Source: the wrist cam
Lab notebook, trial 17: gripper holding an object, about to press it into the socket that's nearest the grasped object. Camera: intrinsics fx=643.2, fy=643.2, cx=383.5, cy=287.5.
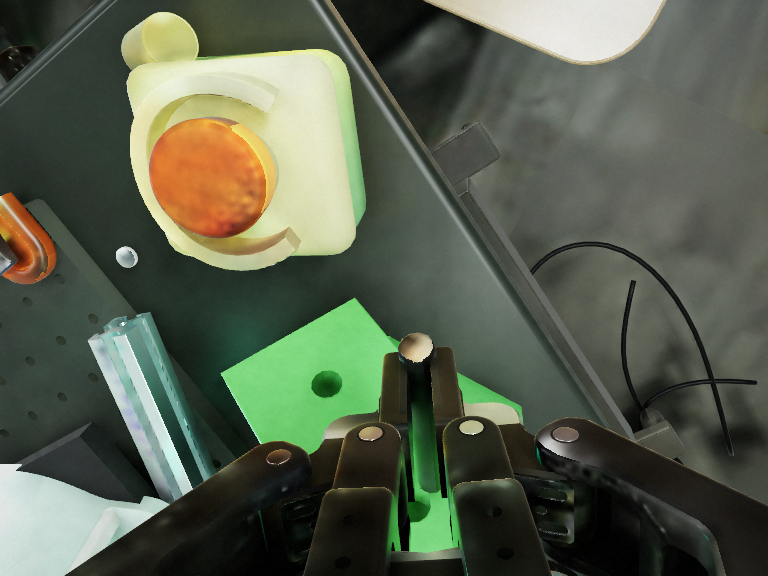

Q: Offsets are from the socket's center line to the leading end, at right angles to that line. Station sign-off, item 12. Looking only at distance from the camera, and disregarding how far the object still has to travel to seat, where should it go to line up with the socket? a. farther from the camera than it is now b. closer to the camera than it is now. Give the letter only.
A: b

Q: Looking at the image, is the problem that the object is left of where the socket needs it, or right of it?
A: It's right of it.

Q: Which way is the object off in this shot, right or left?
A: It's off to the right.

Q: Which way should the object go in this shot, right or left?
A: It should go left.
